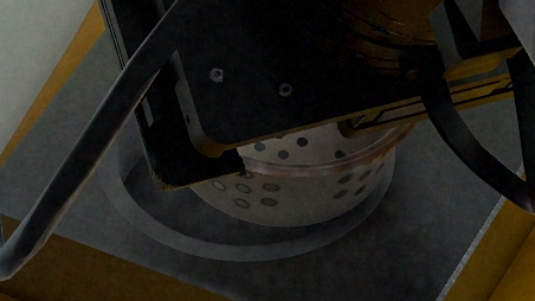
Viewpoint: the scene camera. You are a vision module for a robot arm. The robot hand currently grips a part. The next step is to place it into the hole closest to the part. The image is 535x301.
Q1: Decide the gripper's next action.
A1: Tilt the part's top 4.2° left and 9.5° away from the camera, pivoting on its leading end. Move the part 8.7 mm left. Then guide it straight in.
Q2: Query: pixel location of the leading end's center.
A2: [278, 135]
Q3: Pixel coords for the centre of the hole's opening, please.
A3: [245, 151]
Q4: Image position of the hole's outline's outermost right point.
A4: [374, 152]
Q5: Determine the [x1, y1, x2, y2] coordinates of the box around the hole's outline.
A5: [115, 61, 374, 245]
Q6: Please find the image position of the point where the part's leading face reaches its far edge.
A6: [280, 43]
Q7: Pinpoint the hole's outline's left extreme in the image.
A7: [115, 150]
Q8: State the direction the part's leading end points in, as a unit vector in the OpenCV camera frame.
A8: [-0.05, 0.60, 0.80]
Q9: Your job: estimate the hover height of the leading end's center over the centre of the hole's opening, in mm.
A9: 5.2 mm
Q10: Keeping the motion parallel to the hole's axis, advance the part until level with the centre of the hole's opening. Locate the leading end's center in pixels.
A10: [278, 149]
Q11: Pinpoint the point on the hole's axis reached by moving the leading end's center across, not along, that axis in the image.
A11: [245, 137]
